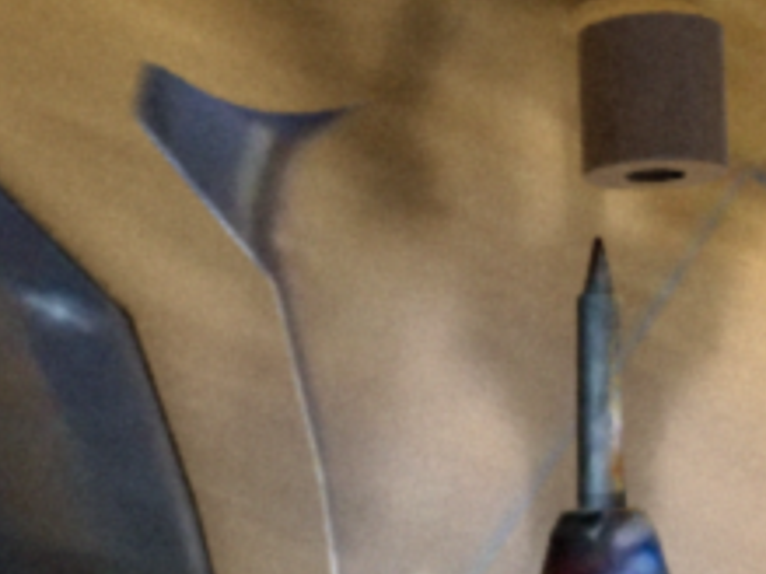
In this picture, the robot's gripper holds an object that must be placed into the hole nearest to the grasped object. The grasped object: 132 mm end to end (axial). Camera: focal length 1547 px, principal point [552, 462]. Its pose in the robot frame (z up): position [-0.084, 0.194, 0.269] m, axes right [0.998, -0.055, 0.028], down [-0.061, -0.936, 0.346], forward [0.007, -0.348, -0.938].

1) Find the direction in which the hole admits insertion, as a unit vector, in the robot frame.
[0.02, 0.93, -0.37]

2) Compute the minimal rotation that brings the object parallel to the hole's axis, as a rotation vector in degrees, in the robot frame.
[0, 0, 0]

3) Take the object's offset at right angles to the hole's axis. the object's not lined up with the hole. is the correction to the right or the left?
to the right

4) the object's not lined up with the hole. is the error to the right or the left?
to the left

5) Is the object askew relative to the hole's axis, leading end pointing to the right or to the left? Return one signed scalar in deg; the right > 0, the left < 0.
0

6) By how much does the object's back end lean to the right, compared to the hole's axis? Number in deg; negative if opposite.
0

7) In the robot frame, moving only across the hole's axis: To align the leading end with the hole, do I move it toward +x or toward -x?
+x

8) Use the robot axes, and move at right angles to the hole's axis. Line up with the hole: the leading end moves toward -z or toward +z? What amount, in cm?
Can't tell exactly from this view: somewhere between 0.50 cm -z and 0.60 cm +z. A closer look or another angle would help.

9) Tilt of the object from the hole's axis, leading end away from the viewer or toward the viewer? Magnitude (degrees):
0°
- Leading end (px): [597, 236]
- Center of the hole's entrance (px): [655, 175]
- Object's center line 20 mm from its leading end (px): [603, 371]
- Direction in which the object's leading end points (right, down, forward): [-0.04, -1.00, 0.03]
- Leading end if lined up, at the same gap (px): [657, 233]
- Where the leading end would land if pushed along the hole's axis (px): [595, 178]
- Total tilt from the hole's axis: 0°
